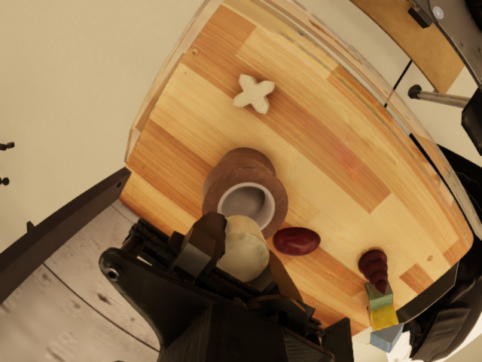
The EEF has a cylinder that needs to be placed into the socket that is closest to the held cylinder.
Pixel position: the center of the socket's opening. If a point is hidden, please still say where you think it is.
(246, 210)

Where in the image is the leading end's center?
(238, 236)

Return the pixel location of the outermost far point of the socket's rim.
(253, 230)

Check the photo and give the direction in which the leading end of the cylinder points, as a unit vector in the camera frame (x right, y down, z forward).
[-0.07, -0.15, 0.99]

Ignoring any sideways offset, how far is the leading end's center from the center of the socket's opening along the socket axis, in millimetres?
16.0 mm

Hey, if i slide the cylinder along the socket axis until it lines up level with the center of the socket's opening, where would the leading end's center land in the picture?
(234, 224)

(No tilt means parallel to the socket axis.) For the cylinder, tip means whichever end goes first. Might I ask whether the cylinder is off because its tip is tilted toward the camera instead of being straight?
No

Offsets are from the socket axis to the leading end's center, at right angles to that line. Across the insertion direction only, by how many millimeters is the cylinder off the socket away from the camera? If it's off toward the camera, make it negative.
+7.0 mm

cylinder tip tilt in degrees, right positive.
2
